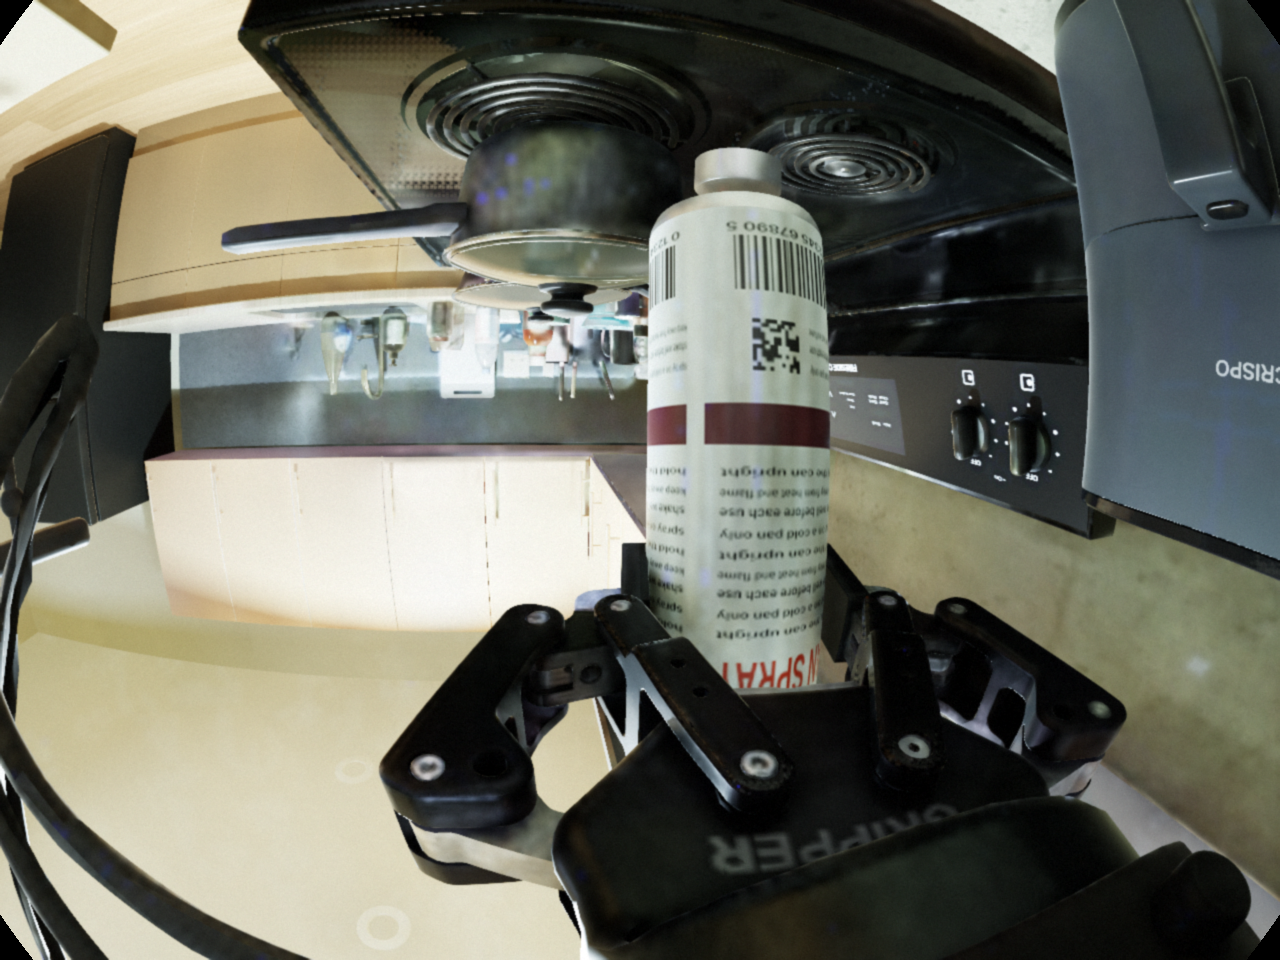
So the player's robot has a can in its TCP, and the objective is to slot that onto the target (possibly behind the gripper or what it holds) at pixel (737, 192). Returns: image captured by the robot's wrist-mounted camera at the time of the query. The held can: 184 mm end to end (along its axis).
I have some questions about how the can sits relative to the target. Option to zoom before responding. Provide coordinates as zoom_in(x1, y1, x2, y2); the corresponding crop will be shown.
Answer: zoom_in(560, 160, 1020, 620)
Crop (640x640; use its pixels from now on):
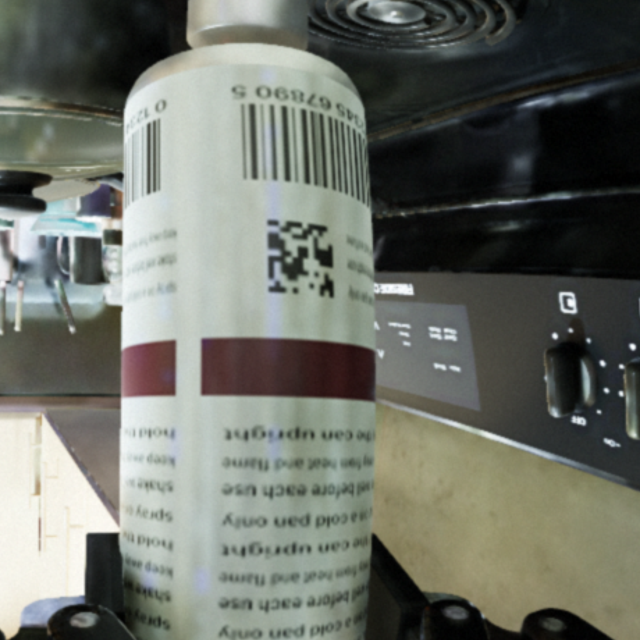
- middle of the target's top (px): (247, 45)
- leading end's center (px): (243, 94)
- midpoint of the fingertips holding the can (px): (229, 563)
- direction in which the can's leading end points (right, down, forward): [0.01, -1.00, -0.03]
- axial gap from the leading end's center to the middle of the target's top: 8.9 mm
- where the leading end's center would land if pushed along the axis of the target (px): (244, 57)
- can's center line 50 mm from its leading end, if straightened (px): (235, 313)

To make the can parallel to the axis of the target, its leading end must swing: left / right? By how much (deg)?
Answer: right, 3°

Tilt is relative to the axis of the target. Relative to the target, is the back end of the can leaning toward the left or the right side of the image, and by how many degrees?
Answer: Toward the right side, 3 degrees

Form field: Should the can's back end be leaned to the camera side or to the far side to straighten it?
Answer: The back end should be leaned 10° to the far side.

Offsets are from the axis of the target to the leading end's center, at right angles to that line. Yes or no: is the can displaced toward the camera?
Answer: No

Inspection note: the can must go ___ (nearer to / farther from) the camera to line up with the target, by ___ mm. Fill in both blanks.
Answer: Nearer to, 8.4 mm
